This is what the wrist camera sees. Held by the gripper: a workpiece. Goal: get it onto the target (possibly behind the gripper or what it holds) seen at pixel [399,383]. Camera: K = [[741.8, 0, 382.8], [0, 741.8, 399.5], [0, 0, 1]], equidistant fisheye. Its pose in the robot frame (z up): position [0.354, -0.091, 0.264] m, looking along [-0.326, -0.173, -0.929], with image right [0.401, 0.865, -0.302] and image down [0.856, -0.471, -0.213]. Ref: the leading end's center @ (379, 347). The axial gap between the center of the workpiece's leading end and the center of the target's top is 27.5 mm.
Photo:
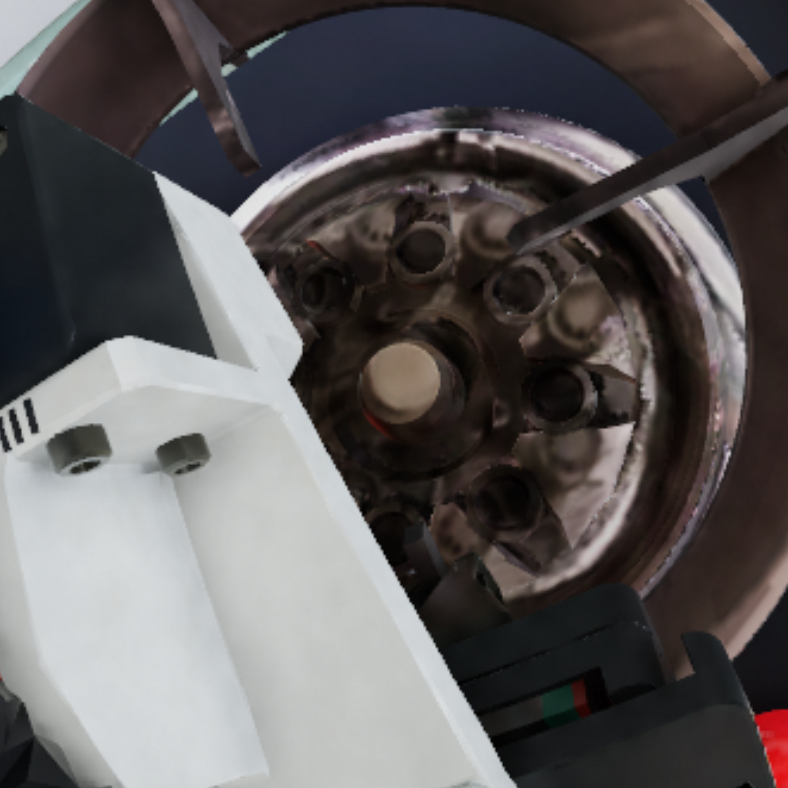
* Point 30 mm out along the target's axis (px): (369, 357)

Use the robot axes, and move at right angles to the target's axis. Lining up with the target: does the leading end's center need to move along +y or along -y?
-y

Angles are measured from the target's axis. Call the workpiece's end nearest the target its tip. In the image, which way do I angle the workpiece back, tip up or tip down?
Tip down

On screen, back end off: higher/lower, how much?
Lower, 14.1°
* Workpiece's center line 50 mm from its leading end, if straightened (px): (310, 284)
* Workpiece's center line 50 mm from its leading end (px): (316, 338)
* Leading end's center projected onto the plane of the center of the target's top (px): (406, 371)

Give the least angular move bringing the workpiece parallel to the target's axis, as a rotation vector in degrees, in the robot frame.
[-5, -13, 0]

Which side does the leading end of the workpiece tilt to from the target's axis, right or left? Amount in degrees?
Left, 1.4°

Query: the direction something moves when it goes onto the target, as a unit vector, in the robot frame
[0.00, 0.00, -1.00]

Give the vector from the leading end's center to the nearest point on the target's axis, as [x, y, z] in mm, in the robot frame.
[2.4, -3.5, 0.0]

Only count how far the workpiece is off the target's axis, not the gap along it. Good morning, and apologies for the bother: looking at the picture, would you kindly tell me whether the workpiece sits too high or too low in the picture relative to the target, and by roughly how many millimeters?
Too high, by 4 mm

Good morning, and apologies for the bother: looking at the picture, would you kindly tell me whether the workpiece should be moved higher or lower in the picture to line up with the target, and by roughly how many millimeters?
Lower, by 4 mm
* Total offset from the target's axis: 4 mm
